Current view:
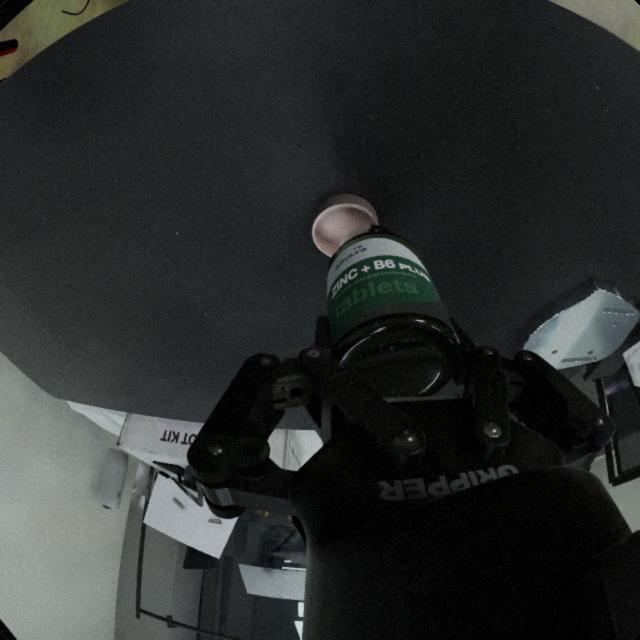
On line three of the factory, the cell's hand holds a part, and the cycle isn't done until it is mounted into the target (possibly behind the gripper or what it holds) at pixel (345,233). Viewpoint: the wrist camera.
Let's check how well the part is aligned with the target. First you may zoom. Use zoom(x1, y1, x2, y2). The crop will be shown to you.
zoom(240, 140, 520, 420)
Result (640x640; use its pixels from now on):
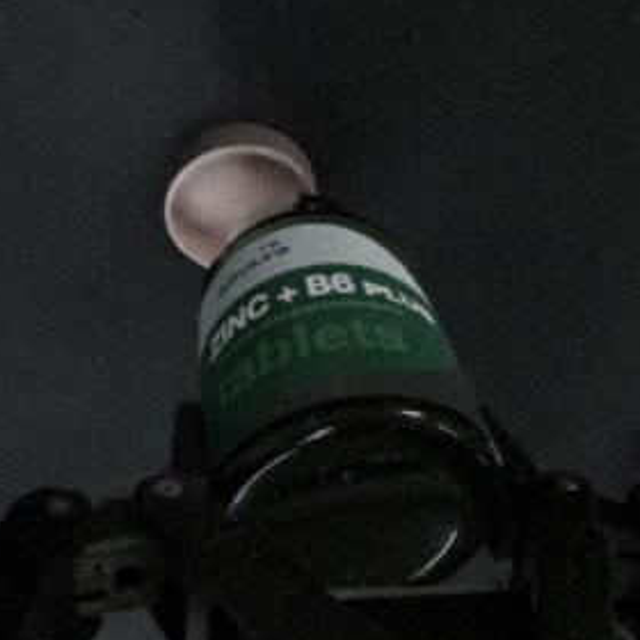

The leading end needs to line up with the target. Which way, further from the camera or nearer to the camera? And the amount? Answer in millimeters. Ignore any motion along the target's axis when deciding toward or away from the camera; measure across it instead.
Nearer, 5.8 mm

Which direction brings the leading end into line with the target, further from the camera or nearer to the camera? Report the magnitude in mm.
Nearer, 5.8 mm

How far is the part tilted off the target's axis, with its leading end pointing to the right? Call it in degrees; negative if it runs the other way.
-2

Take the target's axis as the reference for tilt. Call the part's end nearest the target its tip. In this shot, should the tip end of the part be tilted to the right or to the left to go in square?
It should be tilted to the right.

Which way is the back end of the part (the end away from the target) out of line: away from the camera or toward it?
Toward it

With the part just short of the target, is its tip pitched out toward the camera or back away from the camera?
Back away from the camera
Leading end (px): [297, 260]
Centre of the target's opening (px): [242, 214]
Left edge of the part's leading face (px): [224, 268]
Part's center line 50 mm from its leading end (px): [319, 350]
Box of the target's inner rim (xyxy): [171, 152, 312, 268]
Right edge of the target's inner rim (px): [313, 207]
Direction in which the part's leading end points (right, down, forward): [0.02, -0.65, 0.76]
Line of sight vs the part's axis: 29°
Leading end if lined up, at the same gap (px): [244, 251]
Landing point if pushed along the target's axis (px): [292, 223]
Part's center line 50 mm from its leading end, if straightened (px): [312, 373]
